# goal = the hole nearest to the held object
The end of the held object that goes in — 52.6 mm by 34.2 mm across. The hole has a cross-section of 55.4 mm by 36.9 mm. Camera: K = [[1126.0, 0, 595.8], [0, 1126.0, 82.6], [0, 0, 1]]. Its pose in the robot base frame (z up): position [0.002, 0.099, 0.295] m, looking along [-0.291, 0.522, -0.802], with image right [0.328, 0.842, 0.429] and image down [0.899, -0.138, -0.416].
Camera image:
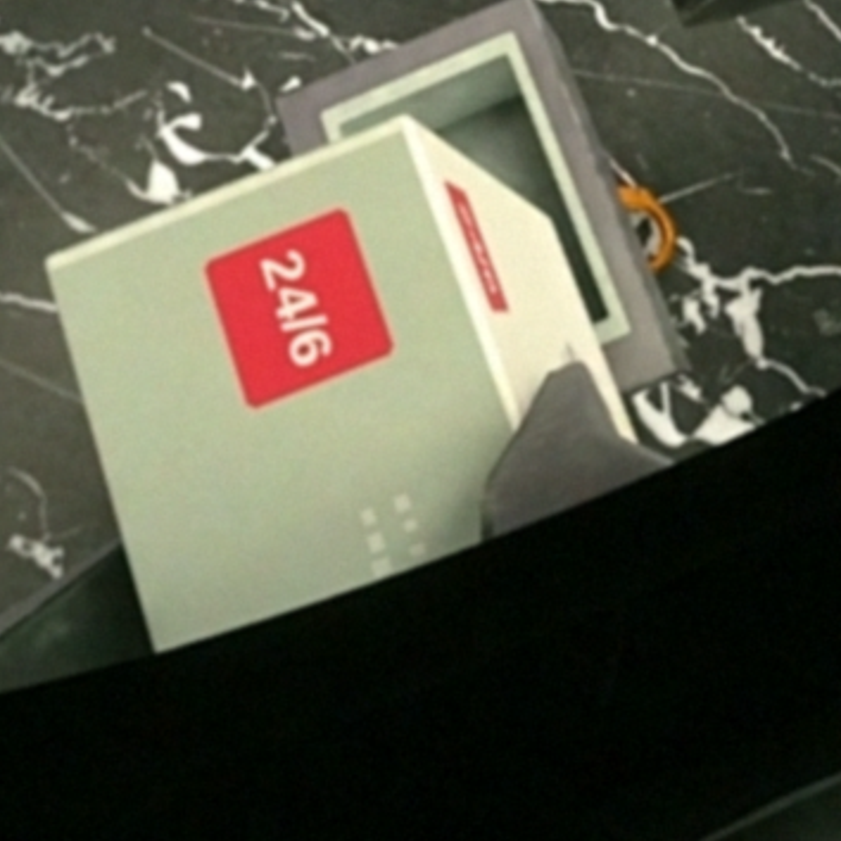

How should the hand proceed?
Swing the held object's back end 5 degrees left and 3 degrees toward the top of the picture, pivoting on its leading end. Move the held object 10.3 mm left and 31.3 mm toward the top of the picture. Then slide it straight in.
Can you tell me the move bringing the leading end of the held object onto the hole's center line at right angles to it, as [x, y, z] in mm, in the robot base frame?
[-32.9, 0.5, 0.4]
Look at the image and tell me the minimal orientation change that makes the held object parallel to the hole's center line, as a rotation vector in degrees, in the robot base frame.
[4, -4, -3]
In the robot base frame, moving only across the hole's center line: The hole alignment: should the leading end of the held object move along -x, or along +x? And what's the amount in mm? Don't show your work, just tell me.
-x, 32.9 mm
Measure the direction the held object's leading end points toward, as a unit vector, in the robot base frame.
[-0.09, 0.54, -0.84]
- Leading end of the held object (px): [513, 387]
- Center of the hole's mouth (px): [468, 217]
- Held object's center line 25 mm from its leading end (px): [491, 398]
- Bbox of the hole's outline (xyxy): [337, 51, 610, 394]
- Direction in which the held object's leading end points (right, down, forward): [0.07, 0.20, 0.98]
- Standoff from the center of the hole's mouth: 3.8 mm
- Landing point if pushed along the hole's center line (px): [518, 387]
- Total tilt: 6 degrees
